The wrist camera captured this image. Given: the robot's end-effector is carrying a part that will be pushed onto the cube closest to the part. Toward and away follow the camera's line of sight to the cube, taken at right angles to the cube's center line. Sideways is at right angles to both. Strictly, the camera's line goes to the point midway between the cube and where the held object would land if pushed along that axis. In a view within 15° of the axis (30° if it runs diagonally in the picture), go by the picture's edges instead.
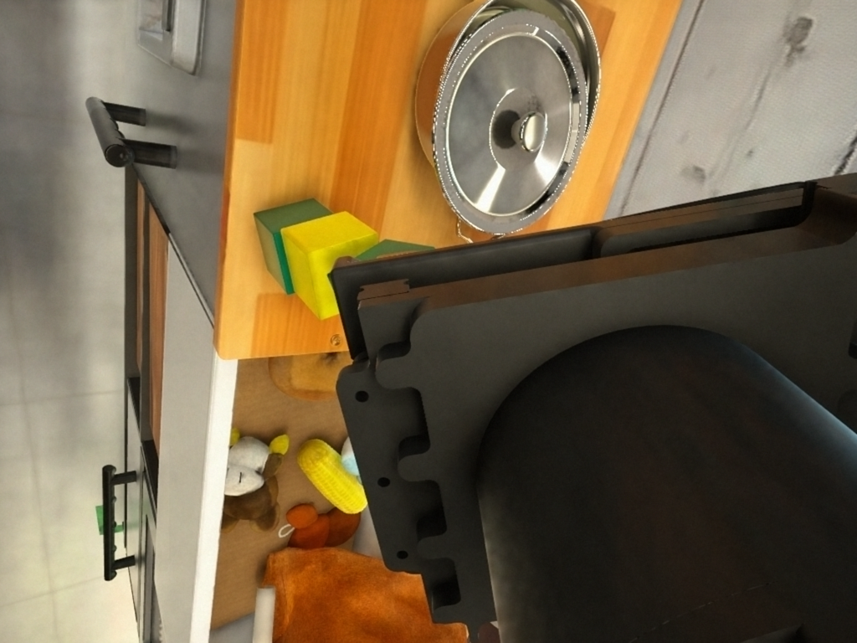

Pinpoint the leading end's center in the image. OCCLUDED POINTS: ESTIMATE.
(369, 288)
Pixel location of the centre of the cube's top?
(349, 277)
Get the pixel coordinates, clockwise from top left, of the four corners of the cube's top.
(306, 253), (378, 232), (386, 297), (320, 321)
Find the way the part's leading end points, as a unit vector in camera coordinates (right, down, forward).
[-0.65, -0.21, 0.73]
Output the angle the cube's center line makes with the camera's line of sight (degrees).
34
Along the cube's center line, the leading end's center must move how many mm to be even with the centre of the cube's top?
8.8 mm
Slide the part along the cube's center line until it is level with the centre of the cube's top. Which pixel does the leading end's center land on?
(359, 279)
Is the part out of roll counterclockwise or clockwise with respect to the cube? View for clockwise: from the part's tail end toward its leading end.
counterclockwise
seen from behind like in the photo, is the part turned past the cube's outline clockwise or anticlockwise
anticlockwise
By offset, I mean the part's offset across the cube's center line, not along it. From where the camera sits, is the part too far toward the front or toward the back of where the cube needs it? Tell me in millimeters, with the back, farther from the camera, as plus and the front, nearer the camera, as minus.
+4.4 mm
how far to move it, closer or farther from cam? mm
closer, 4.4 mm
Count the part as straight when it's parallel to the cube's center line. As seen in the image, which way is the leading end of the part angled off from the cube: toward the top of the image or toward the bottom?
bottom
